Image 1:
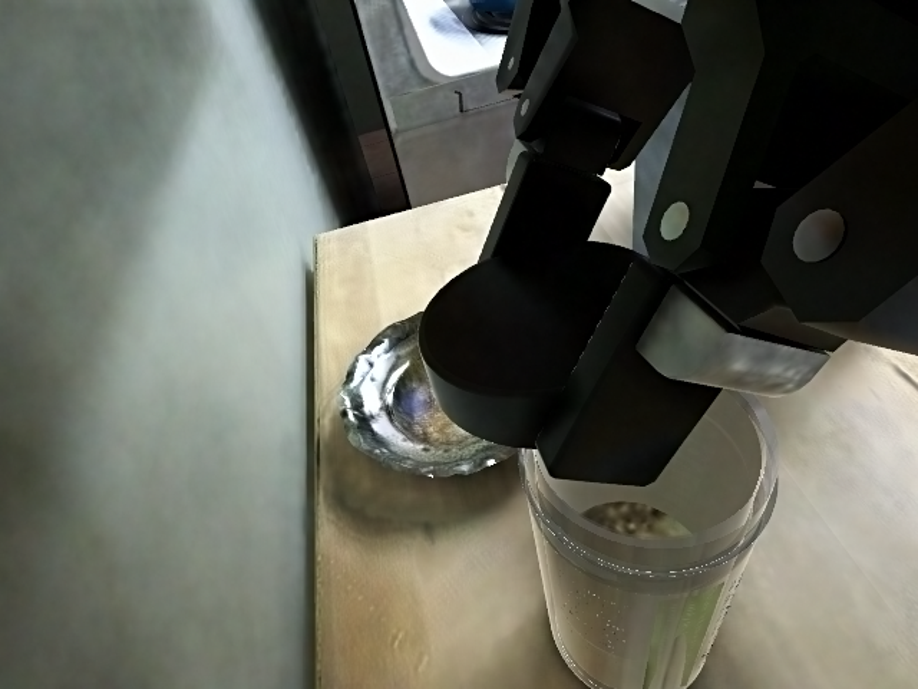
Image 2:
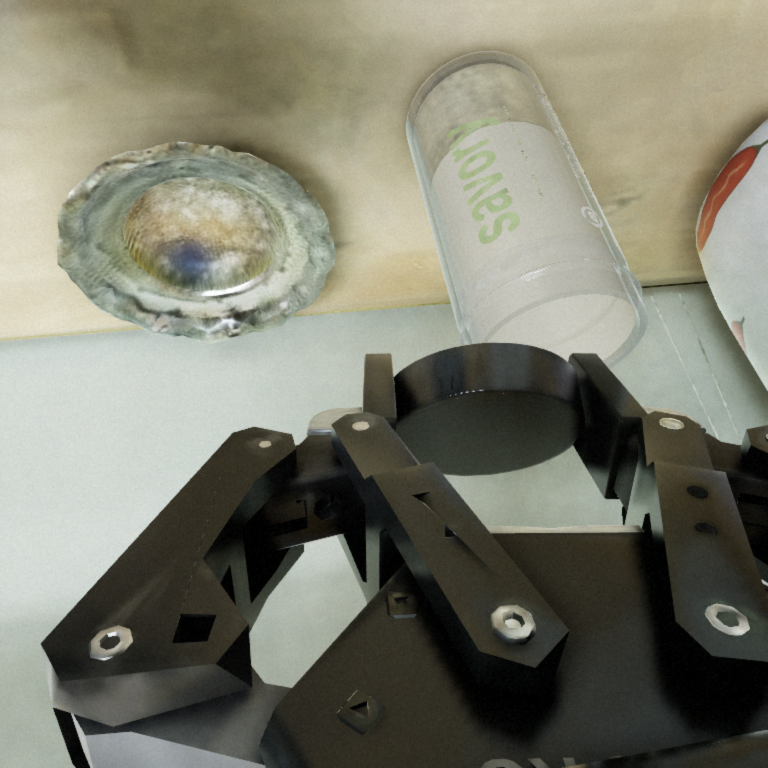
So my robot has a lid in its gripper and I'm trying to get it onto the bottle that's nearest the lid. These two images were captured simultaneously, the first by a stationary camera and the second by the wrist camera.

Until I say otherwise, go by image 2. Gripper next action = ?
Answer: Tilt the lid's tail end 7° right, pivoting on its leading end. Shift the lid 23 mm right and 3 mm to the near side. Then slide it straight on.
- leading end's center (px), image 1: (549, 354)
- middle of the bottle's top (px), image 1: (642, 431)
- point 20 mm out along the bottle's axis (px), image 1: (648, 358)
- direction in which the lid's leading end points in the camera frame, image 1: [0.24, 0.76, 0.60]
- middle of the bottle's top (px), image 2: (558, 347)
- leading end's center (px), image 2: (479, 395)
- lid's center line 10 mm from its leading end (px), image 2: (483, 429)
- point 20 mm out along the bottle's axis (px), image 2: (582, 414)
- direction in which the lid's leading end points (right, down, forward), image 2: [-0.03, -0.86, 0.51]
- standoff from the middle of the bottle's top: 5 mm
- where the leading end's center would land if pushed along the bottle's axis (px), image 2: (474, 379)
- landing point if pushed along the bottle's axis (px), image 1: (551, 371)
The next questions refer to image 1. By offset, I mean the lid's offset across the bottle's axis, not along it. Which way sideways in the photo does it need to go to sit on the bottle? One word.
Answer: right
